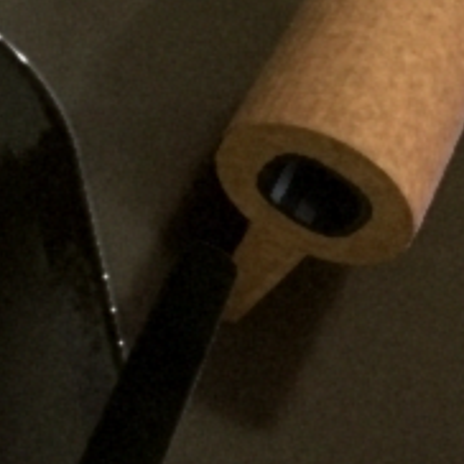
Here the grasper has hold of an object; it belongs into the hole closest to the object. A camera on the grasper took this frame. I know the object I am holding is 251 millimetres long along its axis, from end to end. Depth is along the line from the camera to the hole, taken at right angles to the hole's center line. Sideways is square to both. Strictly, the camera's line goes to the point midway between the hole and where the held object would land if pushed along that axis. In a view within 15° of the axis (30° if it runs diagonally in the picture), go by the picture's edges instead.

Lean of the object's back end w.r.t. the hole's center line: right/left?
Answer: Right
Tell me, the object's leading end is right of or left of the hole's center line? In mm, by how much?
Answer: Left, 7.9 mm
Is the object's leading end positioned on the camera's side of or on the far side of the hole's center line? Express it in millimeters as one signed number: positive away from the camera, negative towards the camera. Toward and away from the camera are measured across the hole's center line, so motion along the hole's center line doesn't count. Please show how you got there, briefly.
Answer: Leading end at [207, 264], hole at [313, 196]
Gap along the axis ≈ 18.2 mm
Pushed straight in, it lands at [268, 154]
Its miss has a component of 16.8 px towards the camera
Scale that way ≈ 4.24 px/mm
Offset = 16.8 / 4.24 = 4.0 mm
=> -4.0
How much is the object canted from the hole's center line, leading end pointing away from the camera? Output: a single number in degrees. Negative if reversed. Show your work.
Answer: If it were straight, the object would be seen about 61° from end-on
It's seen about 40° from end-on
Its back end leans 61 - 40 = 21° towards the camera, so its leading end points away from the camera
=> 21
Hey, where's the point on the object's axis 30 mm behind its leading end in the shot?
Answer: [131, 440]
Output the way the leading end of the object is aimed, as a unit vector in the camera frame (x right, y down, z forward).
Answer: [0.10, -0.48, 0.87]
